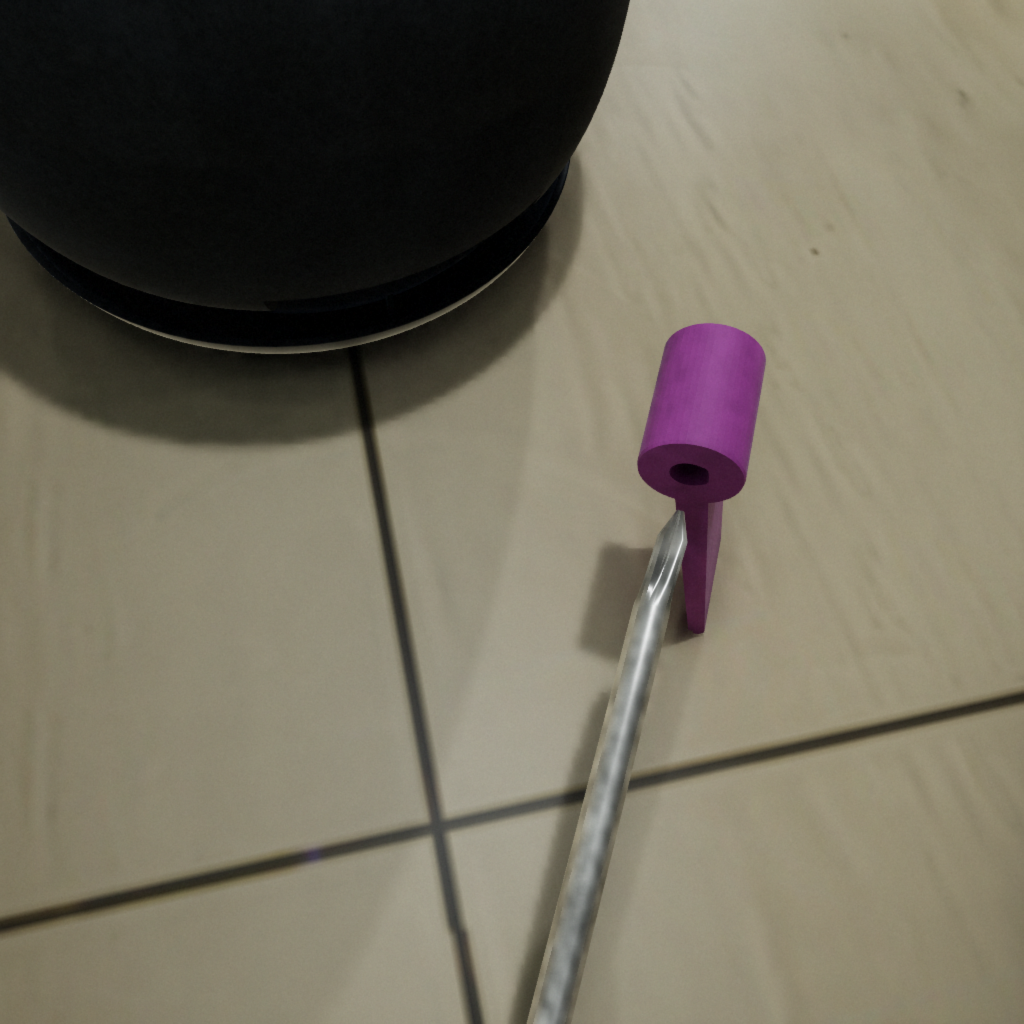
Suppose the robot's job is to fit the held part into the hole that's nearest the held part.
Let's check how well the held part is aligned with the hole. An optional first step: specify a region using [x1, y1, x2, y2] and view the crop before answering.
[570, 440, 780, 650]
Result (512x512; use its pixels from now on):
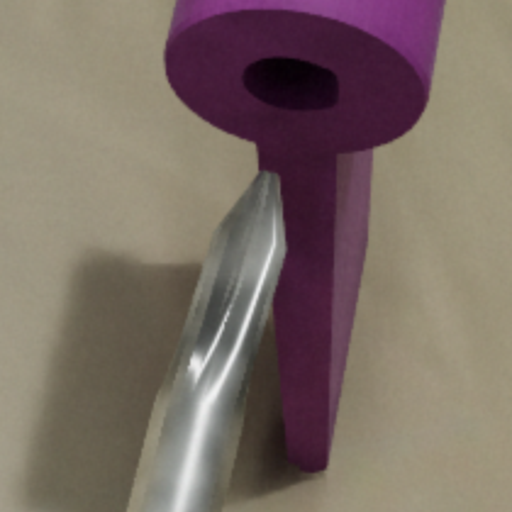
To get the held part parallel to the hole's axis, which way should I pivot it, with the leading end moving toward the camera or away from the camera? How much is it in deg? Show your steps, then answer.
Leading end at x=268, y=173
10 mm back along its center line: x=231, y=321
If it were straight, that would be at x=240, y=311
The difference has a component of 15.0 px away from the camera
At about 7.13 px/mm, that's 15.0 / 7.13 = 2.1 mm
Its back end leans asin(2.1 / 10) = 12° that way, so its leading end points toward the camera
So: 12 degrees away
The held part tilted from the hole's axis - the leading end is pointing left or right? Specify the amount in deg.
2 degrees right
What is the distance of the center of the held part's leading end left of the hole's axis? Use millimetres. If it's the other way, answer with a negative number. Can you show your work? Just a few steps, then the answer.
Leading end at x=268, y=173, hole at x=293, y=84
Gap along the axis ≈ 7.0 mm
Pushed straight in, it lands at x=287, y=83
Its miss has a component of 5.9 px left
Scale that way ≈ 15.58 px/mm
Offset = 5.9 / 15.58 = 0.4 mm
So: 0.4
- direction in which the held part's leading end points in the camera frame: [0.28, -0.92, 0.26]
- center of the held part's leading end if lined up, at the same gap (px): x=274, y=175
